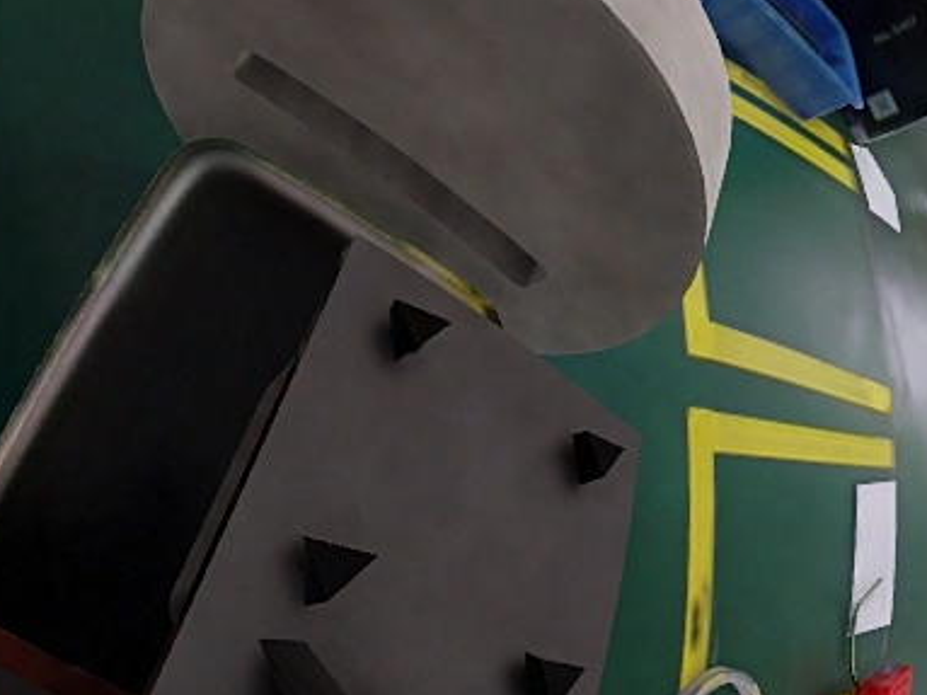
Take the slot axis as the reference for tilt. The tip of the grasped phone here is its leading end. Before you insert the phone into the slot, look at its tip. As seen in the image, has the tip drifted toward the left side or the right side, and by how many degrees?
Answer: The left side, 5 degrees
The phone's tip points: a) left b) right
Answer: a
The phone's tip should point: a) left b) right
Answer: b
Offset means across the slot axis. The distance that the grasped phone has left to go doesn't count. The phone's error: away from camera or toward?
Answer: Away from the camera.
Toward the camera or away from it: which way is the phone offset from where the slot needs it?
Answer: Away
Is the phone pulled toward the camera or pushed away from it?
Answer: pushed
